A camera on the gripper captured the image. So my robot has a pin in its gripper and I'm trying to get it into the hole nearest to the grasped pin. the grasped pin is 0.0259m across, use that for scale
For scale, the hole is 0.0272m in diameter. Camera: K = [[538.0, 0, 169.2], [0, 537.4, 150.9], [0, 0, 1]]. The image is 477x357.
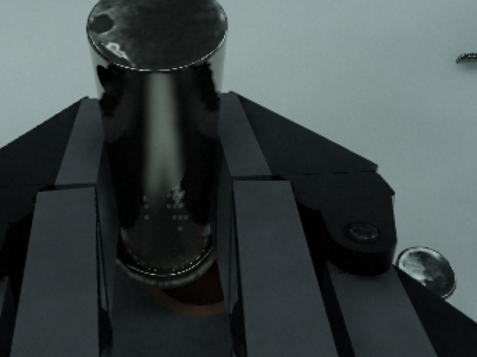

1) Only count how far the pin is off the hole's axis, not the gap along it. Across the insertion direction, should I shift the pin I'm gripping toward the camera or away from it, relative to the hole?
I should shift it away from the camera.
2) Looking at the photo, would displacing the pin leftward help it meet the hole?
No
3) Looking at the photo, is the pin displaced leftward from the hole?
Yes
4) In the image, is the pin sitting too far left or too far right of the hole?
Left
